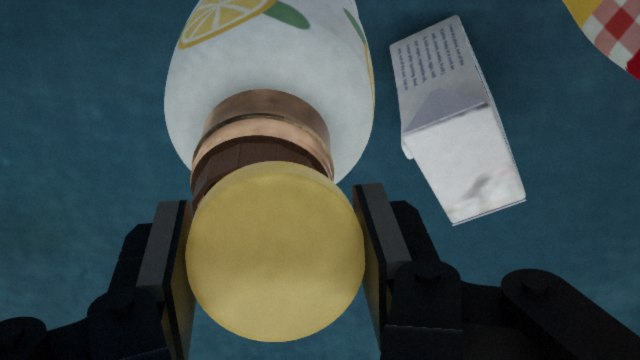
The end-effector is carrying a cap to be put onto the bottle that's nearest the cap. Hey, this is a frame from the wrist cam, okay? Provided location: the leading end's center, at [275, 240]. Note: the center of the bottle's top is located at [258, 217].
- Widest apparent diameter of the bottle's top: 134 px
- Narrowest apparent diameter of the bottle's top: 97 px
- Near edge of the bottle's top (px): [262, 166]
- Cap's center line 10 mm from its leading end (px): [276, 256]
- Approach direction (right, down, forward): [0.00, -0.64, 0.77]
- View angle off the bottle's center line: 43 degrees
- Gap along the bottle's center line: 13.0 mm
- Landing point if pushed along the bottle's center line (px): [278, 204]
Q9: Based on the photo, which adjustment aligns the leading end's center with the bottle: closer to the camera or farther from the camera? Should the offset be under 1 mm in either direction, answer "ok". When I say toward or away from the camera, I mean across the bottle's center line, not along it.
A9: Farther
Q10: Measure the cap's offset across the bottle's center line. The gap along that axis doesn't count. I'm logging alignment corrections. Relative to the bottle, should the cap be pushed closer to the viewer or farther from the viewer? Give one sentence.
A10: It should be pushed farther from the viewer.
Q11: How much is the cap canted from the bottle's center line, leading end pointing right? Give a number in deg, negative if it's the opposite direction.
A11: -3
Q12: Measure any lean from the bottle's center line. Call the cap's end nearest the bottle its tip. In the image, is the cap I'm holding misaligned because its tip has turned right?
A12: No
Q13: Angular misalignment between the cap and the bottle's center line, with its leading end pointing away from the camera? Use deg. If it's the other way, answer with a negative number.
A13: 25
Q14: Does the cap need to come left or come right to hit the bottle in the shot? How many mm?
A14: Left, 4.7 mm
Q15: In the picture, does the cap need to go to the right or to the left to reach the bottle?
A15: It needs to go to the left.
